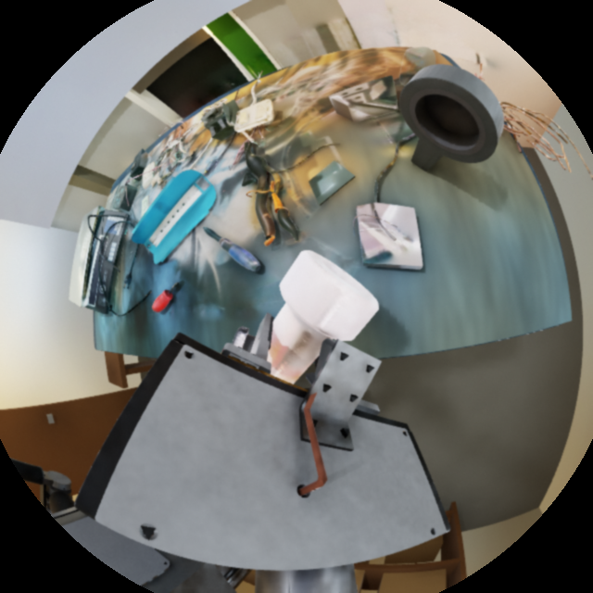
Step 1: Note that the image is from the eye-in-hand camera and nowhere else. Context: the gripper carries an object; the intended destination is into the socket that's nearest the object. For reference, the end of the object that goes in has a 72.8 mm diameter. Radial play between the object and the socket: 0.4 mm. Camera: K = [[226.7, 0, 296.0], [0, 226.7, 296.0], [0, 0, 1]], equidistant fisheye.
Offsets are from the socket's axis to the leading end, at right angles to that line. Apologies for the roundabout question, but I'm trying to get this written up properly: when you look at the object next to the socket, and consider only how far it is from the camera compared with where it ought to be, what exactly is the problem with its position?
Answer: It's too close to the camera

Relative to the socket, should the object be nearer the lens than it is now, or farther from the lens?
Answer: Farther

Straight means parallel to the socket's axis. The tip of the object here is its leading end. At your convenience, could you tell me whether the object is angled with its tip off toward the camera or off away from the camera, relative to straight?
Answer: Toward
